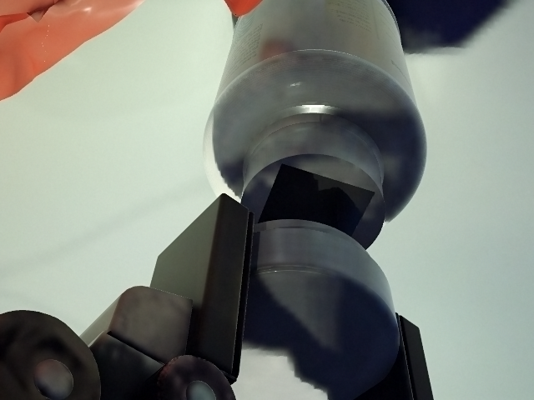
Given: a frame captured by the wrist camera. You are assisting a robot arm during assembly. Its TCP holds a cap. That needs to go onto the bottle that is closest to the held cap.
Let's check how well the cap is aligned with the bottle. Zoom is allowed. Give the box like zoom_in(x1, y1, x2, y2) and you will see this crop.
zoom_in(140, 50, 450, 360)
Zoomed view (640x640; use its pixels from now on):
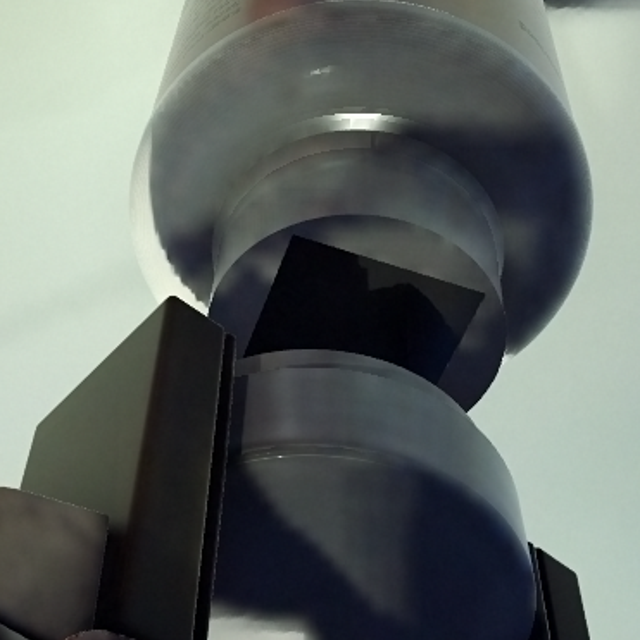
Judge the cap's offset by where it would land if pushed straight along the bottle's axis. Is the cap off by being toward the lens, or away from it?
Away from the lens, 6 mm.
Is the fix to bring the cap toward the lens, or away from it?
Toward the lens, 6 mm.
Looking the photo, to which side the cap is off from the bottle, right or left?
Left
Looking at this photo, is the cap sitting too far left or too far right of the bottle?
It's sitting too far left.
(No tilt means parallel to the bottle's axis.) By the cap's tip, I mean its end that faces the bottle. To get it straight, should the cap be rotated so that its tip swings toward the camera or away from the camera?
Toward the camera
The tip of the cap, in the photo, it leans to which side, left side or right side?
left
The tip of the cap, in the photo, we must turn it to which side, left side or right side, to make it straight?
right
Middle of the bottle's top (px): [354, 340]
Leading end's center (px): [309, 497]
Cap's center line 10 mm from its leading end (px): [309, 572]
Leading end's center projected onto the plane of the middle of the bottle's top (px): [316, 380]
